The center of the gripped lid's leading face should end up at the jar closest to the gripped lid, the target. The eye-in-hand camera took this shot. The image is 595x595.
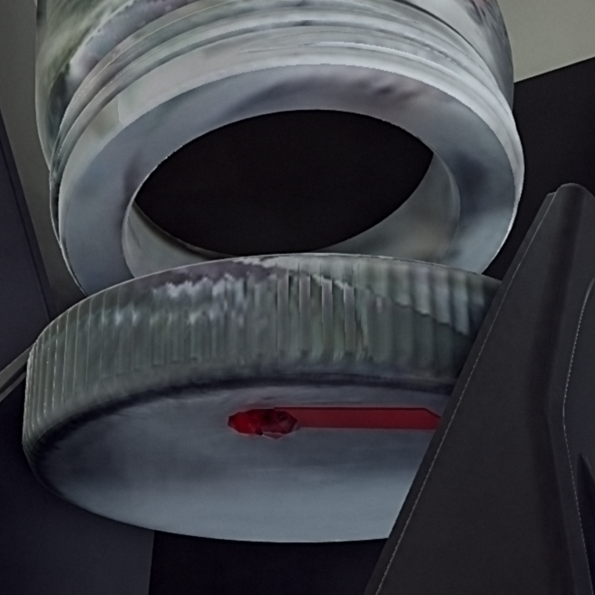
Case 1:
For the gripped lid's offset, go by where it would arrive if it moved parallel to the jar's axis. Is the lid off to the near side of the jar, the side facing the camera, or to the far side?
far
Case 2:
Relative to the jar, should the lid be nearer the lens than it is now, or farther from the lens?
Nearer
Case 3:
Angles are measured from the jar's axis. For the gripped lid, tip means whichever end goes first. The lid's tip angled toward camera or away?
toward
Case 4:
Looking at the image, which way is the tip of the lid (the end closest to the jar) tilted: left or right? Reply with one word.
right
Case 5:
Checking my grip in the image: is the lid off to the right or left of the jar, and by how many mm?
Left, 0.7 mm
